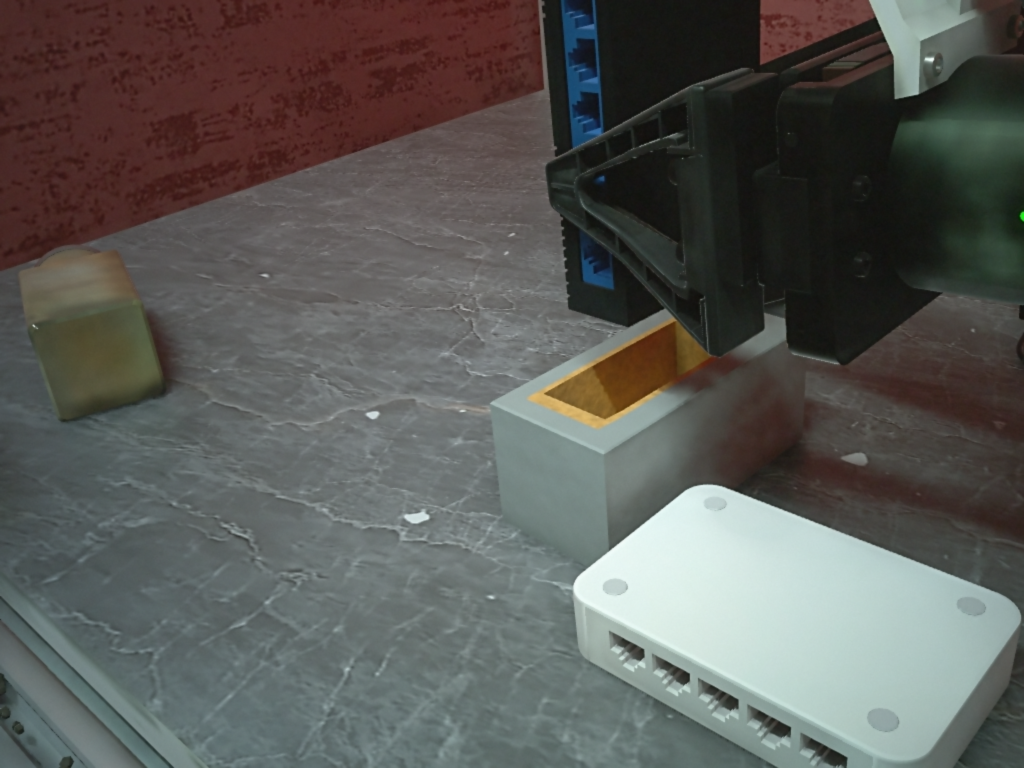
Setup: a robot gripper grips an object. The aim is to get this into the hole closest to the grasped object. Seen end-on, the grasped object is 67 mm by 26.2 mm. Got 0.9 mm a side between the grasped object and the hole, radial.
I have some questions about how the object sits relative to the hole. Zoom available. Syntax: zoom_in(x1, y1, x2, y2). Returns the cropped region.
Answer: zoom_in(400, 0, 950, 550)
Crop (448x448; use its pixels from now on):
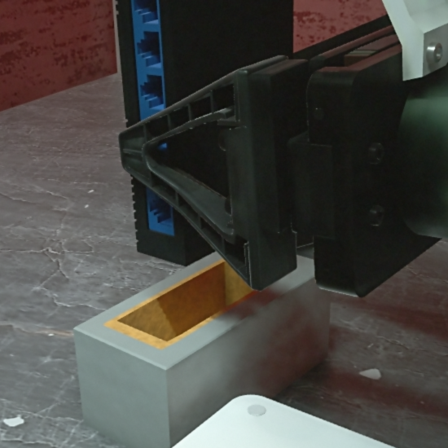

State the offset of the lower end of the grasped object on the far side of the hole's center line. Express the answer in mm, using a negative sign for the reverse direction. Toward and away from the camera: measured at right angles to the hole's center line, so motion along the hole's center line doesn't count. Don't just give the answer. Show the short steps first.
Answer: Bottom at (216, 230), hole at (198, 298)
Gap along the axis ≈ 28.3 mm
Pushed straight in, it lands at (218, 292)
Its miss has a component of 4.8 px to the far side
Scale that way ≈ 1.11 px/mm
Offset = 4.8 / 1.11 = 4.3 mm
So: 4.3

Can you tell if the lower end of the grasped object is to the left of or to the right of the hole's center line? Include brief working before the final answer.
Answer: Bottom at (216, 230), hole at (198, 298)
Gap along the axis ≈ 28.3 mm
Pushed straight in, it lands at (218, 292)
Its miss has a component of 19.9 px right
Scale that way ≈ 2.43 px/mm
Offset = 19.9 / 2.43 = 8.2 mm
So: Right

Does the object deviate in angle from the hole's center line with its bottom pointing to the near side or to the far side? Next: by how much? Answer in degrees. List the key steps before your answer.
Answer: Bottom at (216, 230)
50 mm back along its center line: (211, 106)
If it were straight, that would be at (214, 106)
The difference has a component of 0.6 px to the far side
At about 0.71 px/mm, that's 0.6 / 0.71 = 0.8 mm
Its top leans asin(0.8 / 50) = 1° that way, so its bottom points to the near side
So: Near side, 1°

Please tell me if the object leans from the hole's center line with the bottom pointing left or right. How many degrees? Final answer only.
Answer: Right, 1°

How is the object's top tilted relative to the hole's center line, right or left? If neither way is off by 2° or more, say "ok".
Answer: ok
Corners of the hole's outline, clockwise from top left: (116, 320), (223, 260), (275, 277), (168, 342)
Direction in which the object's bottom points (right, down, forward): [0.11, 0.88, 0.45]
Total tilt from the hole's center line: 1°
